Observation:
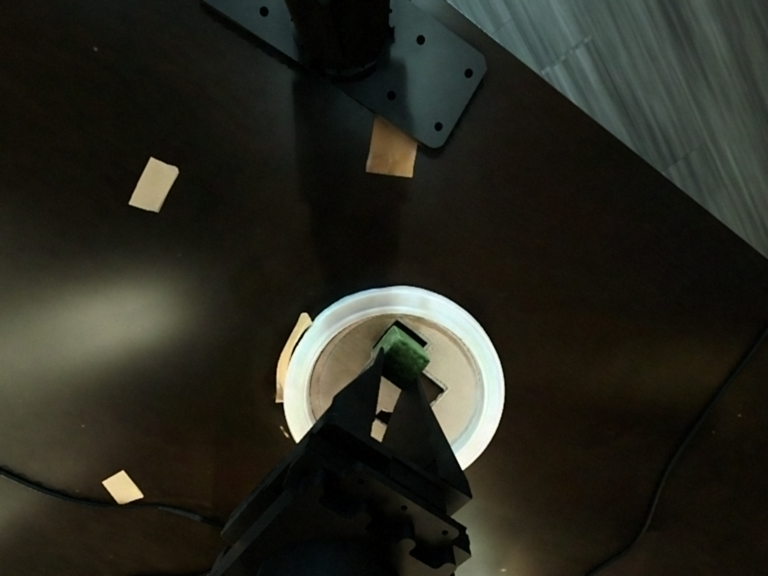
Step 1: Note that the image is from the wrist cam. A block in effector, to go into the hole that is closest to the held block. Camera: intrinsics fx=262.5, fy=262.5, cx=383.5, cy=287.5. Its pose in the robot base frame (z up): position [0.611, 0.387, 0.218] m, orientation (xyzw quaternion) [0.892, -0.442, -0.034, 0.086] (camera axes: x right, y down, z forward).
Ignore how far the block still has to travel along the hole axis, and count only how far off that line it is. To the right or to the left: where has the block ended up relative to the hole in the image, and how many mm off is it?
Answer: To the left, 5 mm
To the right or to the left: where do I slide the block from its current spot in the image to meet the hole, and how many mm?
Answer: To the right, 5 mm
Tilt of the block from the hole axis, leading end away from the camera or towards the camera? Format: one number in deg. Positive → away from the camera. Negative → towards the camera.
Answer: 1
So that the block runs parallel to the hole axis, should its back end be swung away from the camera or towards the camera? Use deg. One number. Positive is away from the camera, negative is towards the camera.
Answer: 1
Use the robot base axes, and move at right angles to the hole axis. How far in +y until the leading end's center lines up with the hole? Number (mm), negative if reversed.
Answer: -3
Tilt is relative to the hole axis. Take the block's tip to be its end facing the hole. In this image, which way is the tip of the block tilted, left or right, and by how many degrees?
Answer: Left, 4 degrees
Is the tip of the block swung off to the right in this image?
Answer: No.
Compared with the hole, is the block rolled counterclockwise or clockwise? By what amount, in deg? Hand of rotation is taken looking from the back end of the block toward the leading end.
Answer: clockwise, 2°
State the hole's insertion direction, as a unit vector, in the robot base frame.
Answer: [0.00, 0.00, -1.00]
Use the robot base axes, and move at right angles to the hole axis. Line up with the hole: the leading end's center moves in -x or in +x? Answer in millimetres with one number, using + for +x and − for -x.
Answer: 4
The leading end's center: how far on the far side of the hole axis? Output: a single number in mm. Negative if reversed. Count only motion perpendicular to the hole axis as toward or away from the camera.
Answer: 0
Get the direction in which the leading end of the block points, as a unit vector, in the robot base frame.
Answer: [-0.07, 0.03, -1.00]
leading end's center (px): (396, 349)
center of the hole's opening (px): (402, 345)
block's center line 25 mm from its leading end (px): (401, 362)
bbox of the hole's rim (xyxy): [371, 316, 433, 374]
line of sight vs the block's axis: 23°
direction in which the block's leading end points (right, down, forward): [-0.09, -0.15, 0.99]
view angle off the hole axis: 23°
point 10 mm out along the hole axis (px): (403, 350)
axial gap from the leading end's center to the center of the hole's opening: 4 mm
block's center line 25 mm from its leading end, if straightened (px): (398, 363)
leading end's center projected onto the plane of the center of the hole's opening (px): (396, 347)
